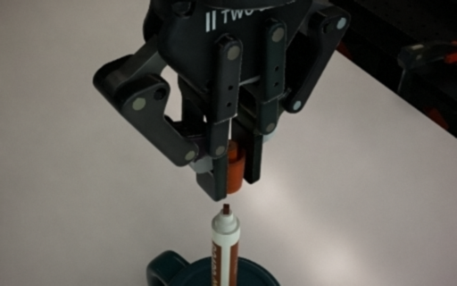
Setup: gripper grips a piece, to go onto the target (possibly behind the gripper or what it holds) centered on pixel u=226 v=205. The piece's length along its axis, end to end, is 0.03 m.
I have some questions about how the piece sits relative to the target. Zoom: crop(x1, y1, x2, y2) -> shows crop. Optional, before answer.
crop(160, 130, 260, 230)
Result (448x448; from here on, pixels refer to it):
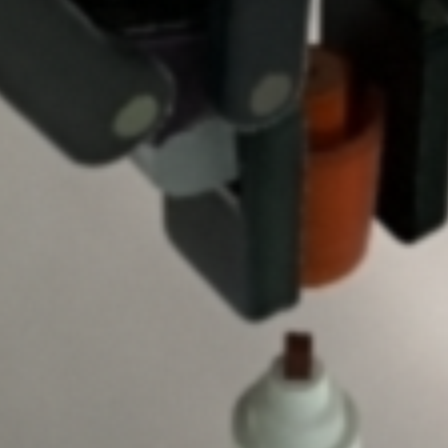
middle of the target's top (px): [298, 341]
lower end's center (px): [300, 237]
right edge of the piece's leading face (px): [370, 239]
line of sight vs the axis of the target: 40°
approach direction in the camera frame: [-0.02, 0.72, 0.69]
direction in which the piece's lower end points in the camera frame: [-0.03, 0.72, 0.69]
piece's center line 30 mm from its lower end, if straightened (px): [304, 71]
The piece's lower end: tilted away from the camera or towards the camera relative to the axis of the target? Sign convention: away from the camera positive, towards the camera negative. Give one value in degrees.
0
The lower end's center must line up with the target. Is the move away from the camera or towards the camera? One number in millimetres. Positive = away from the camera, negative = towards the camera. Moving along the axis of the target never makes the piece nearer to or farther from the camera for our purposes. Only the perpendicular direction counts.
-4.7
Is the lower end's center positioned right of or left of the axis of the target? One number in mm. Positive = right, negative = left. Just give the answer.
-0.2
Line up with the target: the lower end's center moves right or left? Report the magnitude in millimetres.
right, 0.2 mm
